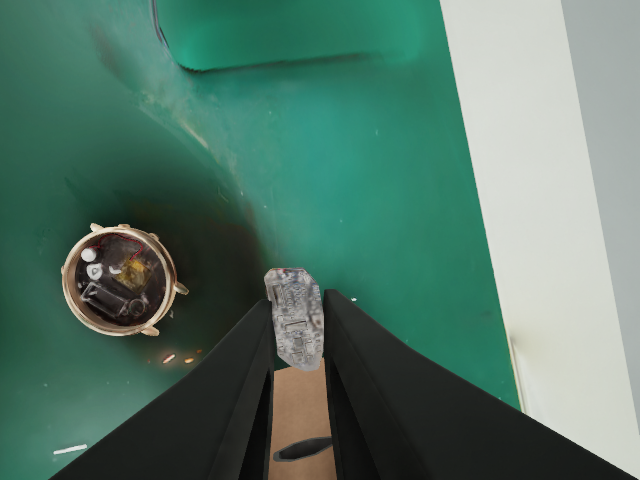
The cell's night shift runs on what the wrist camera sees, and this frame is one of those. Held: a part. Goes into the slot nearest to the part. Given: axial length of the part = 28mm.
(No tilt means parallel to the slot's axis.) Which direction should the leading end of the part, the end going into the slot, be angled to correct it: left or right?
right
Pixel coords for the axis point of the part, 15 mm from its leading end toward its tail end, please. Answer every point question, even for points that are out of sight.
(297, 318)
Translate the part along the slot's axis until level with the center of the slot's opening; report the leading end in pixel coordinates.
(331, 428)
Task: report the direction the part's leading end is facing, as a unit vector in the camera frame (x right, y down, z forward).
[0.17, 0.93, 0.33]
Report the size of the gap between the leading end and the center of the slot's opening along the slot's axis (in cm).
2.05
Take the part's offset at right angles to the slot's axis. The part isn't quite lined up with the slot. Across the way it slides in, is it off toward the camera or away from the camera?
away
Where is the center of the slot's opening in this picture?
(306, 448)
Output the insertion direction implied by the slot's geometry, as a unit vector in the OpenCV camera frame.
[0.27, 0.90, 0.33]
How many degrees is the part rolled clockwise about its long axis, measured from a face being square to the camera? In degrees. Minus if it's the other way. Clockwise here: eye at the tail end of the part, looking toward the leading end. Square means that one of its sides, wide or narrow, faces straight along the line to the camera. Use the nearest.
+7
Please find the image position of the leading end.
(309, 370)
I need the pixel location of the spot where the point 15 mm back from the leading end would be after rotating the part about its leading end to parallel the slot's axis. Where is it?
(291, 320)
